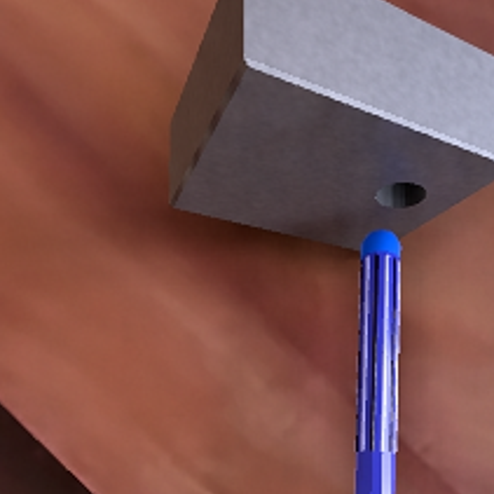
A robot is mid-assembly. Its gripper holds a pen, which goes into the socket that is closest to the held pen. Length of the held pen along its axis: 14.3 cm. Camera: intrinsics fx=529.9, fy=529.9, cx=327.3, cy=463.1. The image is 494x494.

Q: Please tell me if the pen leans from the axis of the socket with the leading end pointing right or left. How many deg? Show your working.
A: Leading end at [380, 237]
30 mm back along its center line: [376, 411]
If it were straight, that would be at [379, 412]
The difference has a component of 2.6 px left
At about 5.94 px/mm, that's 2.6 / 5.94 = 0.4 mm
Its rear end leans asin(0.4 / 30) = 1° that way, so its leading end points right
Answer: 1 degree right
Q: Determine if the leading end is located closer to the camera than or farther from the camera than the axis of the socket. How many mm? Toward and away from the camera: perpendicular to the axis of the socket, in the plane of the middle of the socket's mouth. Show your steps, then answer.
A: Leading end at [380, 237], socket at [400, 195]
Gap along the axis ≈ 4.6 mm
Pushed straight in, it lands at [381, 210]
Its miss has a component of 14.1 px farther from the camera
Scale that way ≈ 2.92 px/mm
Offset = 14.1 / 2.92 = 4.8 mm
Answer: 4.8 mm farther
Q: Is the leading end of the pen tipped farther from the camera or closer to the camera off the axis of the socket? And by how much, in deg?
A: 4 degrees farther
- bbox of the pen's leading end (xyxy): [361, 227, 400, 247]
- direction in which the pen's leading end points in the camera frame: [0.03, -1.00, 0.07]
